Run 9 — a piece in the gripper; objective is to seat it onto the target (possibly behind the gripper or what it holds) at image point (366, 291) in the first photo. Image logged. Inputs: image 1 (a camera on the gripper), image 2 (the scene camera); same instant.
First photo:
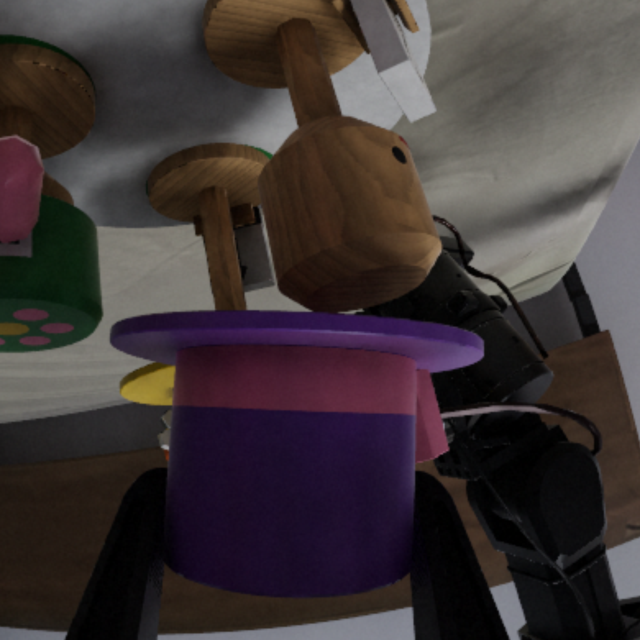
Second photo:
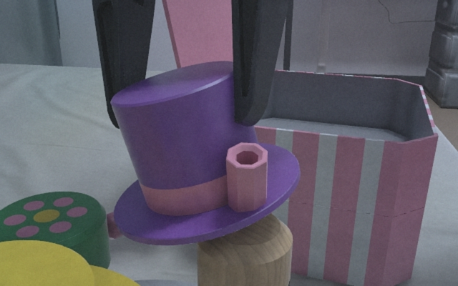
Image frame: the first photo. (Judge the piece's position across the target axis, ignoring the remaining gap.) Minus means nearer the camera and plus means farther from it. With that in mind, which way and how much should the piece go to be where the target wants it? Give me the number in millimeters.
+6 mm
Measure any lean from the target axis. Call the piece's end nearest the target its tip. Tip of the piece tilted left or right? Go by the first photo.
Right
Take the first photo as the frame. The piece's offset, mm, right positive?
-17 mm
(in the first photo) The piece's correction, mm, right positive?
17 mm
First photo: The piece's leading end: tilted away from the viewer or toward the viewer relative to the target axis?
Toward
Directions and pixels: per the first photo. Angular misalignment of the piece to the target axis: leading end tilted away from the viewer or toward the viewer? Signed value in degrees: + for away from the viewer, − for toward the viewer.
-4
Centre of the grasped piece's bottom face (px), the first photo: (296, 347)
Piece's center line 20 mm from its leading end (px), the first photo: (292, 443)
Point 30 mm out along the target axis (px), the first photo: (399, 422)
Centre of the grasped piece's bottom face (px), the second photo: (207, 188)
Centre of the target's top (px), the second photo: (244, 224)
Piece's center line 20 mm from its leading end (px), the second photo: (193, 144)
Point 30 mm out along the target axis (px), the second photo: (246, 154)
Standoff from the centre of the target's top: 0.010 m
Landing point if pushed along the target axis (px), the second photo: (207, 210)
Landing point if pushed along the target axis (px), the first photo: (287, 301)
